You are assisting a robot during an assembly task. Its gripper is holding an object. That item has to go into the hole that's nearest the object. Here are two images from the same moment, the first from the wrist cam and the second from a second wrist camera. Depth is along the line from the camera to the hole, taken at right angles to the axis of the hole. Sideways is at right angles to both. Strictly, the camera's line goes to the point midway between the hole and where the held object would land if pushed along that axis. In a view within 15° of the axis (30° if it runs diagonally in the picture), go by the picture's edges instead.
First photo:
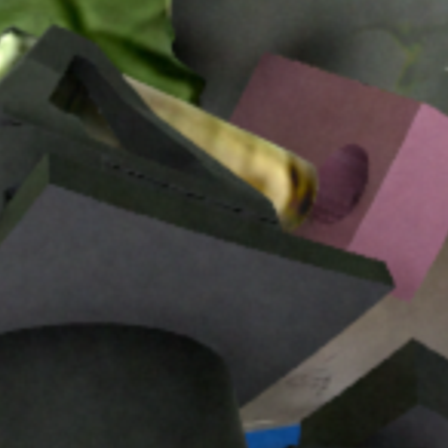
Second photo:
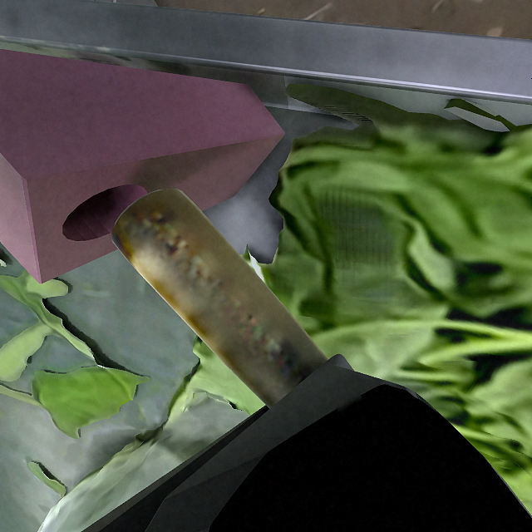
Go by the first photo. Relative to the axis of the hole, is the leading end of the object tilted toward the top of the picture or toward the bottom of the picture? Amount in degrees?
1° up

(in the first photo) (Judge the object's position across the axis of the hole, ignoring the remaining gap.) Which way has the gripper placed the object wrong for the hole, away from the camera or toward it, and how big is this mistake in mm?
Away from the camera, 5 mm.

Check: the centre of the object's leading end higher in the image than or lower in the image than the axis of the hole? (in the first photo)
lower

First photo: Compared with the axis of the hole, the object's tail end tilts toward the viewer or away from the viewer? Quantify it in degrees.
1° away

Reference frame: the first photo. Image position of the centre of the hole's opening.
(338, 184)

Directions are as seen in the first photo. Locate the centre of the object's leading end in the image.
(297, 201)

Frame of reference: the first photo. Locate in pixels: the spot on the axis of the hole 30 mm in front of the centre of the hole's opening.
(262, 148)

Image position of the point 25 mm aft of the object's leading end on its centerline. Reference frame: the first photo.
(230, 172)

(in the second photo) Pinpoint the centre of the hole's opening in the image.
(109, 214)

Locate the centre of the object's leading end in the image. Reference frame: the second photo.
(145, 212)

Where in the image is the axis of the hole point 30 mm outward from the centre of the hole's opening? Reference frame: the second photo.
(172, 285)

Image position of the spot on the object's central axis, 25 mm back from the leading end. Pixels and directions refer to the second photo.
(201, 273)

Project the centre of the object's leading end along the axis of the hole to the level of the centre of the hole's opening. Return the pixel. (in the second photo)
(126, 190)

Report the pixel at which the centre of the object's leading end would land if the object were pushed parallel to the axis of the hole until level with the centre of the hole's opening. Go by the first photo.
(317, 210)

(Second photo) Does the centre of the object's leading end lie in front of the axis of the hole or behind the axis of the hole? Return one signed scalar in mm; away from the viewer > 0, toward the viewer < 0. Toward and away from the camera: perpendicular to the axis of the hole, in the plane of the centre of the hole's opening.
-7

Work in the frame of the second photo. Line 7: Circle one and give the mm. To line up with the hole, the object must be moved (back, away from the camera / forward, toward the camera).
Back, away from the camera, 7 mm

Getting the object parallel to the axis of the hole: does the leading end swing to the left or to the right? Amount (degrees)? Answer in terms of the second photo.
2° right

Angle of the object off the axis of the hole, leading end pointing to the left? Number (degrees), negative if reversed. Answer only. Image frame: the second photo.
2
